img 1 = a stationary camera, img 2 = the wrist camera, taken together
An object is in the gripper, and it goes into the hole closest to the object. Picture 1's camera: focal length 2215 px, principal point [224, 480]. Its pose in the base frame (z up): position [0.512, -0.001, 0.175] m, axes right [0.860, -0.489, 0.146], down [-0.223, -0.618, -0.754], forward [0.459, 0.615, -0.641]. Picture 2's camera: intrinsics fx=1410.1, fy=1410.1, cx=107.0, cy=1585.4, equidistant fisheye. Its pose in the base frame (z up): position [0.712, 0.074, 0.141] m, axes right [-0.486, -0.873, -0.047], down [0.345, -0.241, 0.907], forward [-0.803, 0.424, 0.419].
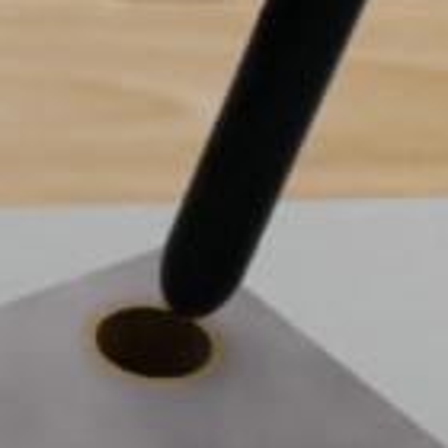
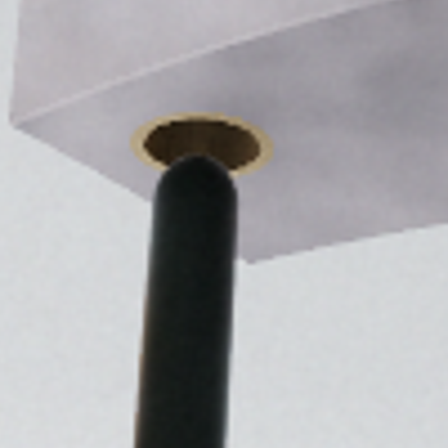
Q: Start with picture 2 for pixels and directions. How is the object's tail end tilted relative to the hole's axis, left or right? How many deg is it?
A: Left, 1 degree

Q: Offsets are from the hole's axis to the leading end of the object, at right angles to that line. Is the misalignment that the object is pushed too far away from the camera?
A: No

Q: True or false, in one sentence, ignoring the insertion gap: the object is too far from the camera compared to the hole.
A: False, it is not too far from the camera.

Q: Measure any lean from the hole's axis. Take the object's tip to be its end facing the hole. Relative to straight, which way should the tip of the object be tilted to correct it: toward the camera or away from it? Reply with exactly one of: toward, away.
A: toward

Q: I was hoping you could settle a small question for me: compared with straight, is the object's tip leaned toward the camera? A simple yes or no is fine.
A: No
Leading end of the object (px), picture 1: [181, 313]
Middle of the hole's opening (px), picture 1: [154, 342]
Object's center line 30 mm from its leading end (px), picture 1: [305, 24]
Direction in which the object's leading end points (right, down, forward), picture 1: [-0.34, 0.73, 0.59]
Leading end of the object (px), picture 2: [198, 161]
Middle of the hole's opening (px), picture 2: [202, 146]
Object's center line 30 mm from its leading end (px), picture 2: [183, 395]
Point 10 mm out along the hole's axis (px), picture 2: [198, 227]
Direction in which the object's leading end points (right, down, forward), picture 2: [0.06, -0.97, -0.23]
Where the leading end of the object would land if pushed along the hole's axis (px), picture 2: [199, 135]
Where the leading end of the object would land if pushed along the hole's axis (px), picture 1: [177, 342]

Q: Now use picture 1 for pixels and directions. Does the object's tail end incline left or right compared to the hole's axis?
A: Right
